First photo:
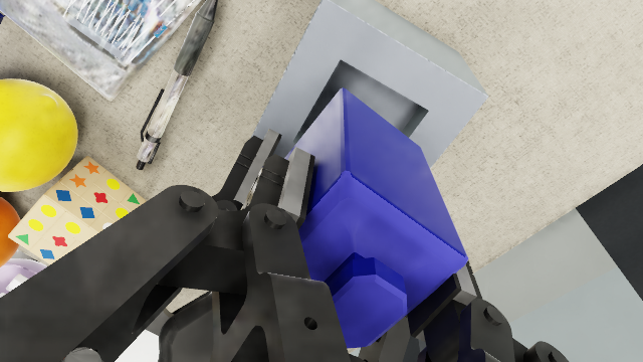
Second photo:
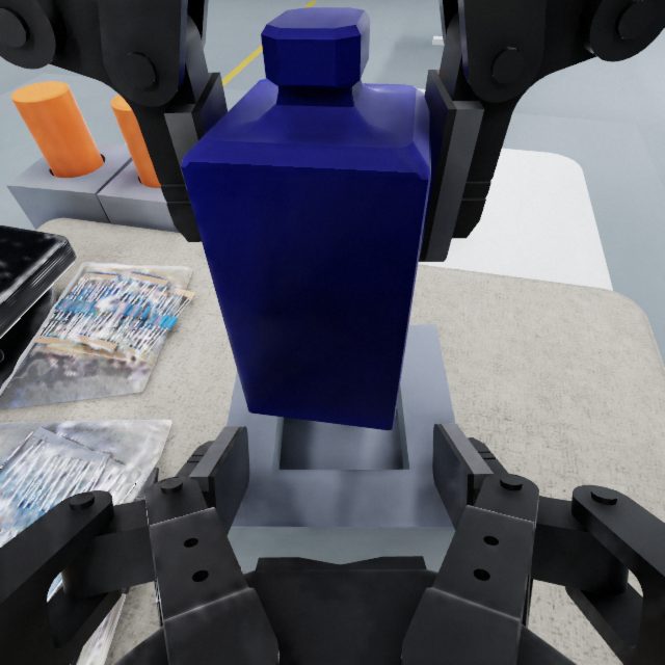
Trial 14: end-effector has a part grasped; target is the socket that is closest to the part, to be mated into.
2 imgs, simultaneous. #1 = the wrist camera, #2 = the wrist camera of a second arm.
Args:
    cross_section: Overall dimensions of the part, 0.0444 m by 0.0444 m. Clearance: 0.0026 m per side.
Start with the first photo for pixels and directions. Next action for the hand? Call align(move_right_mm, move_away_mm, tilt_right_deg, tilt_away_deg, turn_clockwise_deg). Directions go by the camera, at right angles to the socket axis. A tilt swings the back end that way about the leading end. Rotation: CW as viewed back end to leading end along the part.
align(3.5, 0.0, -2, 4, -9)

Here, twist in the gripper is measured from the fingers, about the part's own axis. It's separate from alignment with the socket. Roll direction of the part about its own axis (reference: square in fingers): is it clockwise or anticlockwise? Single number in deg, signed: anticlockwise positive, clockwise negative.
-10

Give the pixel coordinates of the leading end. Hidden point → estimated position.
[350, 156]

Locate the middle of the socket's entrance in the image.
[358, 126]

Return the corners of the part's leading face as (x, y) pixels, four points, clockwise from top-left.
[342, 85], [422, 148], [357, 216], [279, 163]

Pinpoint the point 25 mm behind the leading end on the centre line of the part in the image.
[351, 182]

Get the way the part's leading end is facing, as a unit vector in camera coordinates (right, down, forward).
[0.03, -0.46, 0.89]

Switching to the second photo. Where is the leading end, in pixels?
[330, 367]

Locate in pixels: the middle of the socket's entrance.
[340, 409]

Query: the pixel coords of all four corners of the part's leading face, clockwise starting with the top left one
[282, 317], [400, 328], [393, 433], [247, 414]

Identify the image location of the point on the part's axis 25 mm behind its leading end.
[328, 312]

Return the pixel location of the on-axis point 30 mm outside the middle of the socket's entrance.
[339, 364]

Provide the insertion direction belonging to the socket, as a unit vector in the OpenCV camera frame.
[0.02, 0.65, 0.76]

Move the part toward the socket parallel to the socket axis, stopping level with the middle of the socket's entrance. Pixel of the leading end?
[332, 413]

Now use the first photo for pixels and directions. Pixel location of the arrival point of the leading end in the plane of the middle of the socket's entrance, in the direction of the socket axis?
[351, 126]
